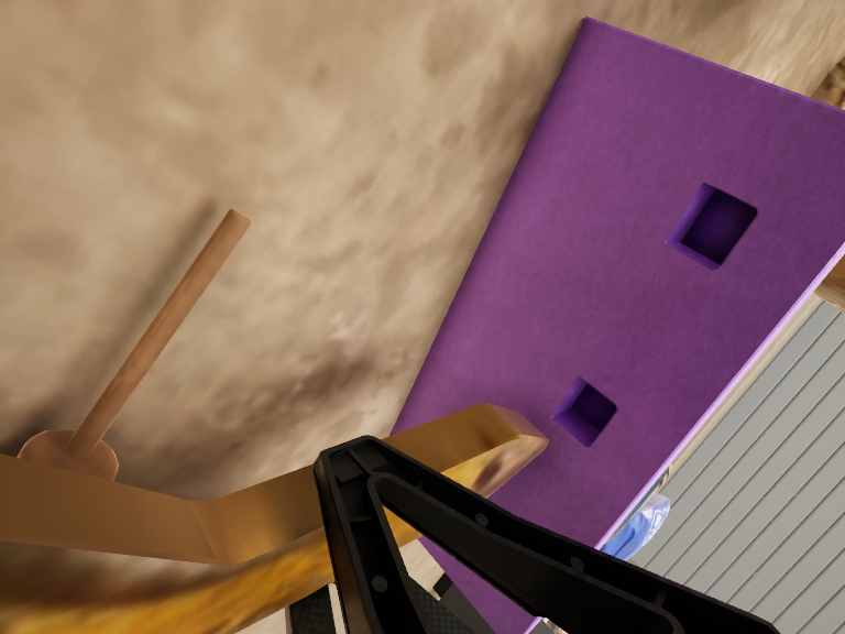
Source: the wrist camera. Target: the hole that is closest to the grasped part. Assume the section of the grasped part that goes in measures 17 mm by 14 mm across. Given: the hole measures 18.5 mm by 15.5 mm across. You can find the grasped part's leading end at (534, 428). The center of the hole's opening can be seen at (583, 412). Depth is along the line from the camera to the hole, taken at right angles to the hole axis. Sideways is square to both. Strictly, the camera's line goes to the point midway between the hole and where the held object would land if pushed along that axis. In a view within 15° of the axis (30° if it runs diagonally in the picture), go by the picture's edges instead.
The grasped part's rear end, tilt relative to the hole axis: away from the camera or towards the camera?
away
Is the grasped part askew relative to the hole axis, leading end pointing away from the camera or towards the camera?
towards
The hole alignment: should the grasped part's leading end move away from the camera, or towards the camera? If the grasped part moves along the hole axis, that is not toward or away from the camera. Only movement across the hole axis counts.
towards
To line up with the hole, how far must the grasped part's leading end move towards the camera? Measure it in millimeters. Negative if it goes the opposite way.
10.7
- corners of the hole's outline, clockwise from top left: (578, 375), (619, 407), (588, 449), (551, 417)
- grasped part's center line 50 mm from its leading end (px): (418, 482)
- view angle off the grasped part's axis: 40°
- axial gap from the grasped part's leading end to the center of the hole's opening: 13.2 mm
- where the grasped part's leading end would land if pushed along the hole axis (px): (554, 418)
